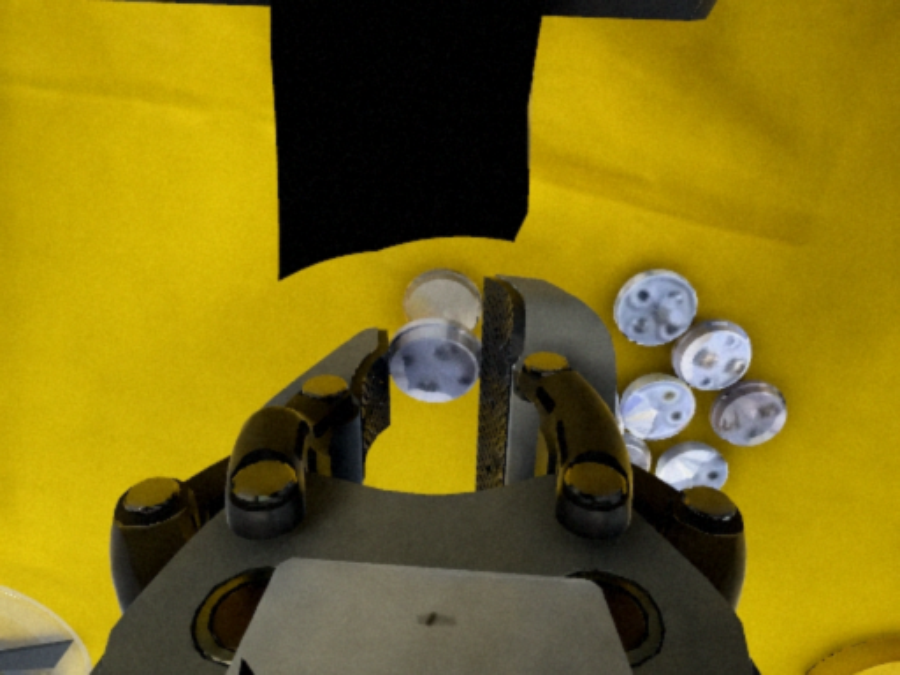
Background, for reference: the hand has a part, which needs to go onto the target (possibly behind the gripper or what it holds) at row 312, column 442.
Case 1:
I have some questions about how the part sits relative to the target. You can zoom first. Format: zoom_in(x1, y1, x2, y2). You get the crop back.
zoom_in(340, 220, 550, 430)
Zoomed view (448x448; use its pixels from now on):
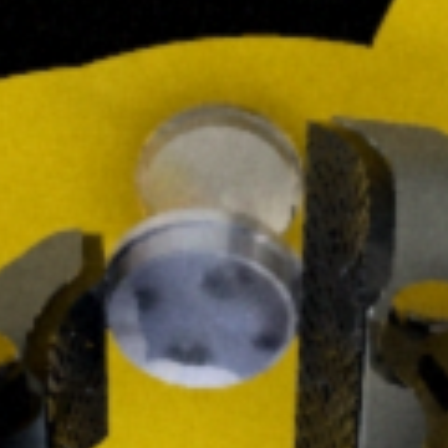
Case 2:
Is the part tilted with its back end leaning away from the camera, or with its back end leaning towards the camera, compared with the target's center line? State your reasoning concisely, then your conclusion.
If it were straight, the part would be seen about 29° from end-on
It's seen about 41° from end-on
Its back end leans 41 - 29 = 12° away from the camera, so its leading end points towards the camera
So: Away
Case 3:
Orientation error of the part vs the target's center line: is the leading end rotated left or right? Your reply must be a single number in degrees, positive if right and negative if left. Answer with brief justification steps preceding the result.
Leading end at (204, 286)
10 mm back along its center line: (201, 341)
If it were straight, that would be at (202, 327)
The difference has a component of 0.6 px left
At about 8.38 px/mm, that's 0.6 / 8.38 = 0.1 mm
Its back end leans asin(0.1 / 10) = 1° that way, so its leading end points right
So: +1
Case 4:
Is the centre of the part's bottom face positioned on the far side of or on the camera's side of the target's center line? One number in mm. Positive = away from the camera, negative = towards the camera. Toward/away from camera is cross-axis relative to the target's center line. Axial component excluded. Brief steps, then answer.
Leading end at (204, 286), target at (218, 196)
Gap along the axis ≈ 36.1 mm
Pushed straight on, it lands at (210, 168)
Its miss has a component of 28.3 px towards the camera
Scale that way ≈ 6.04 px/mm
Offset = 28.3 / 6.04 = 4.7 mm
So: -4.7
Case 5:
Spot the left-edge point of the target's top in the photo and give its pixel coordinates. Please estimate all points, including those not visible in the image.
(141, 193)
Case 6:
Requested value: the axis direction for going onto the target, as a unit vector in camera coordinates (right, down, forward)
[0.00, -0.47, 0.88]
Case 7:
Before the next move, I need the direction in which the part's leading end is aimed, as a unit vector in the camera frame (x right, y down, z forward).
[0.02, -0.64, 0.77]
